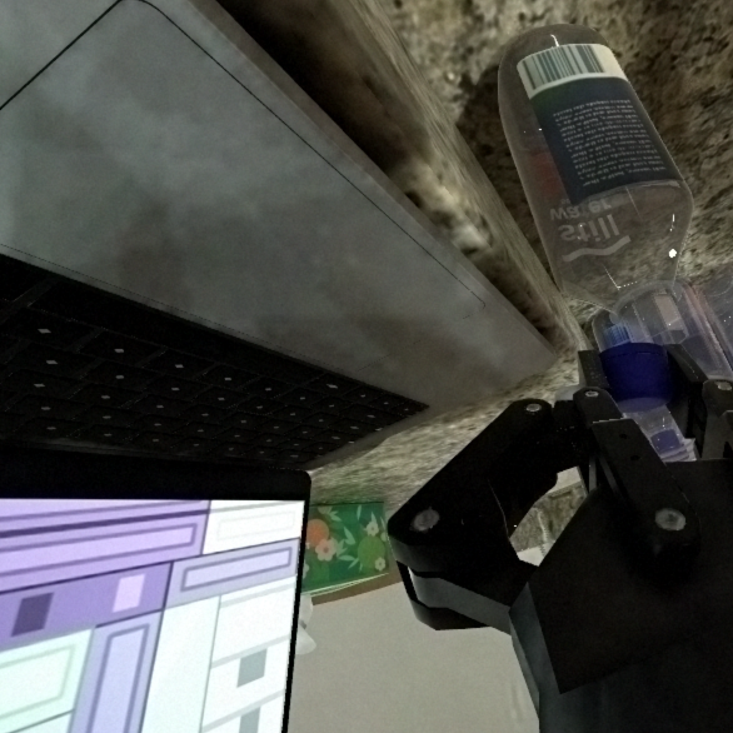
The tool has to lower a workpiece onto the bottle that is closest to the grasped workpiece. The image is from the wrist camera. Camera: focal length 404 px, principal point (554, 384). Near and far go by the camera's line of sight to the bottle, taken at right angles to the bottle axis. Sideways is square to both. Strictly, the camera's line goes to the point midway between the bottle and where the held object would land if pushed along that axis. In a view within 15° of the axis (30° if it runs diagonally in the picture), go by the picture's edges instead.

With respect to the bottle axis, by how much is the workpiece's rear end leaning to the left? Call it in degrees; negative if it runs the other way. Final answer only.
13
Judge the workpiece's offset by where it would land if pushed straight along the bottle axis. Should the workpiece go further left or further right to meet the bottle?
right
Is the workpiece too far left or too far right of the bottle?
left
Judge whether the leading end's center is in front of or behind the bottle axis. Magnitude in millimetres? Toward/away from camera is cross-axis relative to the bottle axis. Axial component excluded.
In front, 7.5 mm
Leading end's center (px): (629, 357)
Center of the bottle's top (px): (662, 343)
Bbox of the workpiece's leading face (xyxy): [593, 341, 666, 369]
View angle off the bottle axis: 68°
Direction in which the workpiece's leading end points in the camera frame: [-0.06, -0.95, 0.32]
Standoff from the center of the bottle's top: 3.2 mm
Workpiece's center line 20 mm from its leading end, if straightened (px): (647, 401)
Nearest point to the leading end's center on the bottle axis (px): (665, 349)
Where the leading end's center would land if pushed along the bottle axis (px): (627, 350)
